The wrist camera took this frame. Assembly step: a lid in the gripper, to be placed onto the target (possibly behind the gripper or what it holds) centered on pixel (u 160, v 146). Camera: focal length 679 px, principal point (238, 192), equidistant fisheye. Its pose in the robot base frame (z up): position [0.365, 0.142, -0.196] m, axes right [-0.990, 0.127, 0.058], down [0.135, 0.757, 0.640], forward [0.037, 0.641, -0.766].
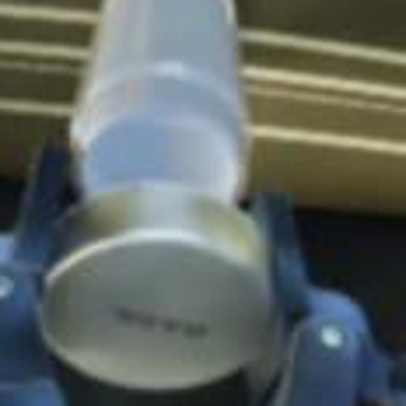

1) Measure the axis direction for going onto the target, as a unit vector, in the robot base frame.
[0.00, 0.00, -1.00]
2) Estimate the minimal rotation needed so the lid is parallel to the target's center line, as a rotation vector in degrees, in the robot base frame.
[0, 1, 0]
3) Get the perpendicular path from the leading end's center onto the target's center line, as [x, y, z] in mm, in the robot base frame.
[-0.4, -3.1, 0.0]
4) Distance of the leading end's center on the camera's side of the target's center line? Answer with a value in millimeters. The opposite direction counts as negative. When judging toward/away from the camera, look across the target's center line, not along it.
-3.1
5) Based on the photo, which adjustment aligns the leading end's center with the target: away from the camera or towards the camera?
Towards
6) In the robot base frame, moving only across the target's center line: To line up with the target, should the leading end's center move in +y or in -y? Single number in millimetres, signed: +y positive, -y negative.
-3.1
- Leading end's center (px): (156, 270)
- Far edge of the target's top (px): (157, 213)
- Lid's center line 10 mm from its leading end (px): (156, 308)
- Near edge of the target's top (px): (165, 67)
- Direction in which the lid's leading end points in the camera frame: [-0.07, -0.63, 0.77]
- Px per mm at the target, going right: 4.3
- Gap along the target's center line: 37.1 mm
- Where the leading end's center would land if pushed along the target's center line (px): (161, 156)
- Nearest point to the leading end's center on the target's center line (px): (155, 259)
